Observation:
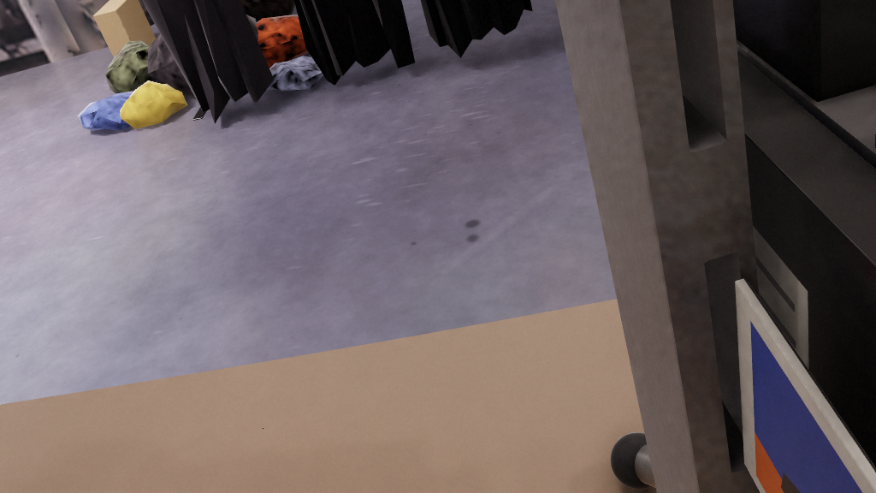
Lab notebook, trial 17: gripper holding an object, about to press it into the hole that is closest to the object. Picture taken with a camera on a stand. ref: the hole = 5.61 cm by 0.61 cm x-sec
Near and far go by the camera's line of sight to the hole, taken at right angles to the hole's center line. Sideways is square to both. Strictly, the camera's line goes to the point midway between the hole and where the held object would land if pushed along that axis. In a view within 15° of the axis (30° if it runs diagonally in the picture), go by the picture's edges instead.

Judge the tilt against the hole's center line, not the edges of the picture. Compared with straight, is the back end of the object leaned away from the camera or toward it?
Away from the camera
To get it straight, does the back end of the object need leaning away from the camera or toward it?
Toward the camera
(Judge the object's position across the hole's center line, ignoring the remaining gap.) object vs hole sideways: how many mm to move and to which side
1 mm, left
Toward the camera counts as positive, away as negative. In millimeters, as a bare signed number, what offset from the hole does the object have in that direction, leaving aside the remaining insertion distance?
1
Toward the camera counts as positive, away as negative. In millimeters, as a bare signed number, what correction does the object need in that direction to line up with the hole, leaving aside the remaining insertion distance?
-1
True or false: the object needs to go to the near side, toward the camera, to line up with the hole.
False
